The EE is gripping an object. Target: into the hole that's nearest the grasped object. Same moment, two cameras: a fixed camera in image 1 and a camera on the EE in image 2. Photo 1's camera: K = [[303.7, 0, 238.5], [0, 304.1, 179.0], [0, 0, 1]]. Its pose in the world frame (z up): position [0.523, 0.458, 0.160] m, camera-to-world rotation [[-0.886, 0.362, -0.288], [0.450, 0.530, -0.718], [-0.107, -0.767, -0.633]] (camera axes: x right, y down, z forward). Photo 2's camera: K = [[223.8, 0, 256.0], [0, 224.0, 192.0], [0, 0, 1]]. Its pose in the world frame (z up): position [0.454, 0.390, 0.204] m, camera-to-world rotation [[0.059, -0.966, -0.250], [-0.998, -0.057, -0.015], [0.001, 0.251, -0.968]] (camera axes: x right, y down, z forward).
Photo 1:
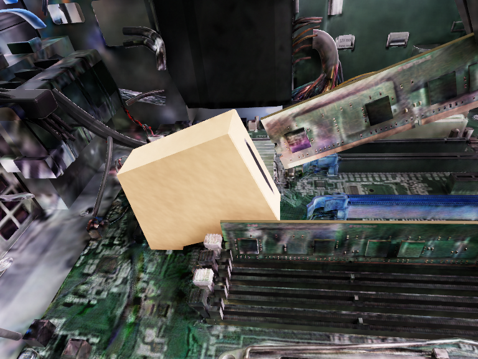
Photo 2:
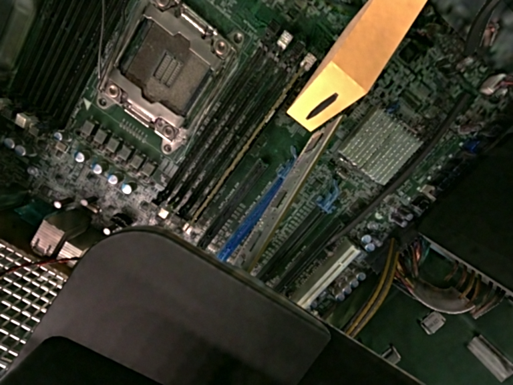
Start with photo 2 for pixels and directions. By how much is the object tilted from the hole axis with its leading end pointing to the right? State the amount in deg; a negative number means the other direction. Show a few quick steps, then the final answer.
Leading end at x=327, y=126
50 mm back along its center line: x=278, y=205
If it were straight, that would be at x=276, y=203
The difference has a component of 2.9 px to the right
At about 2.01 px/mm, that's 2.9 / 2.01 = 1.4 mm
Its rear end leans asin(1.4 / 50) = 2° that way, so its leading end points to the left
So: -2

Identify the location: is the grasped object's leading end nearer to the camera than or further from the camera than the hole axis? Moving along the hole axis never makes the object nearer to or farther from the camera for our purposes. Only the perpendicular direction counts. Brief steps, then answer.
Photo 2: leading end at x=327, y=126, hole at x=319, y=108
Photo 1: leading end at x=273, y=145, hole at x=260, y=168
Let g be the gap along the axis, d the offset away from photo 2's camera, and s the offset to the right in photo 2
s ≈ 8.8 mm
In photo 2 it looks 5.1 mm out along the axis: 0.84 g + 0.55 d - 0.02 s = 5.1
In photo 1 it looks -8.7 mm across the axis (down is positive): 0.68 d - 0.73 s = -8.7
Solving: g = 8.5 mm, d = -3.3 mm
So: nearer

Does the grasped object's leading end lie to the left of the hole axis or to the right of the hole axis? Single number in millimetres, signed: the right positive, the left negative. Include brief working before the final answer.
Leading end at x=327, y=126, hole at x=319, y=108
Gap along the axis ≈ 8.5 mm
Pushed straight in, it lands at x=335, y=113
Its miss has a component of 16.2 px to the right
Scale that way ≈ 1.83 px/mm
Offset = 16.2 / 1.83 = 8.9 mm
So: 8.9

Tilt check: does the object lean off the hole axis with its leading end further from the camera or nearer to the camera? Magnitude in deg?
0°

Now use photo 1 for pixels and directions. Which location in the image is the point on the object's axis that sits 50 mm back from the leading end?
x=383, y=105

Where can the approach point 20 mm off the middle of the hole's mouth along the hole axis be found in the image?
x=300, y=155

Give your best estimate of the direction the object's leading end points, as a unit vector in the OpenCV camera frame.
[-0.89, 0.30, 0.34]

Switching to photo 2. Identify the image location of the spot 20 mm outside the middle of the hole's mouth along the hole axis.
x=300, y=136

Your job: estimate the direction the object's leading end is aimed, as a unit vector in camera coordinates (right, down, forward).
[0.53, -0.83, 0.15]

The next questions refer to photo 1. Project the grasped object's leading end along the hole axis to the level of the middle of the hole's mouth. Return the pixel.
x=257, y=150
